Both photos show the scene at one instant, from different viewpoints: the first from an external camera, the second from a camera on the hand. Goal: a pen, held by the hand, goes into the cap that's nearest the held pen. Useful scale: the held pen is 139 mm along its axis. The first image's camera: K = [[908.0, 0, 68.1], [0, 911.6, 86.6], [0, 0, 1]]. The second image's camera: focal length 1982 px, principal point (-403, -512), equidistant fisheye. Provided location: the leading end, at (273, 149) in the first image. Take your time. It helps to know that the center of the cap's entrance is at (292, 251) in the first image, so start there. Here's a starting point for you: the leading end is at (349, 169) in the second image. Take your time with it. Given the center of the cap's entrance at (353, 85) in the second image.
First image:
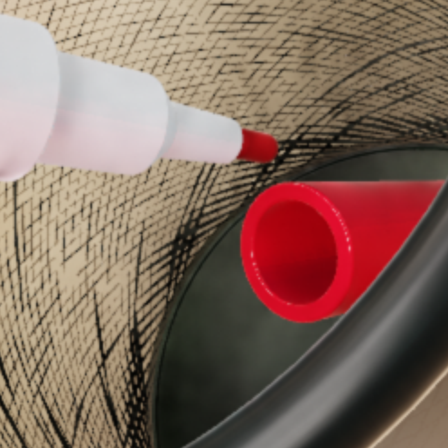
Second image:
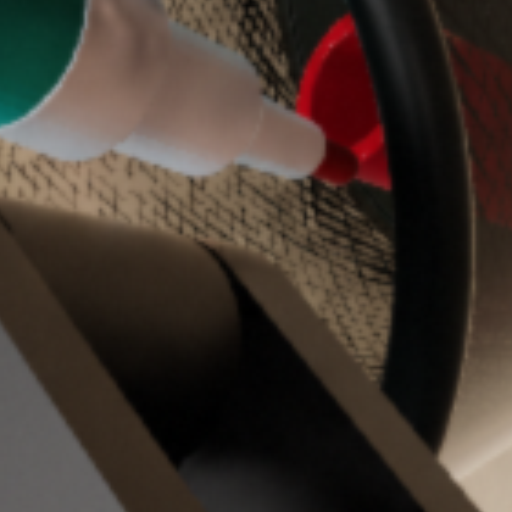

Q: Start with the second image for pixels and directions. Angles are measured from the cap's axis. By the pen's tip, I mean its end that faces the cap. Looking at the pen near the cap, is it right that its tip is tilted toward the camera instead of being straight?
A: No
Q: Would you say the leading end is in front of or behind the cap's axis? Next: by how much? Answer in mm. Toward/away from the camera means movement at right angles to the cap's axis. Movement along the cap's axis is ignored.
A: 10.0 mm in front
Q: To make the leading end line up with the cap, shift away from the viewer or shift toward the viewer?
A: away
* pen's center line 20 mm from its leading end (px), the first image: (136, 123)
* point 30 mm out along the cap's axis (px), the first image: (103, 277)
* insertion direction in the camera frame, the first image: [0.79, 0.03, 0.62]
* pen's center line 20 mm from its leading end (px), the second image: (210, 113)
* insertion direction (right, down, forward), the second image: [0.88, 0.43, 0.20]
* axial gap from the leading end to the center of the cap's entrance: 4.4 mm
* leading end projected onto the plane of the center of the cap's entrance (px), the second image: (384, 182)
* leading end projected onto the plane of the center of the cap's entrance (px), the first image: (296, 149)
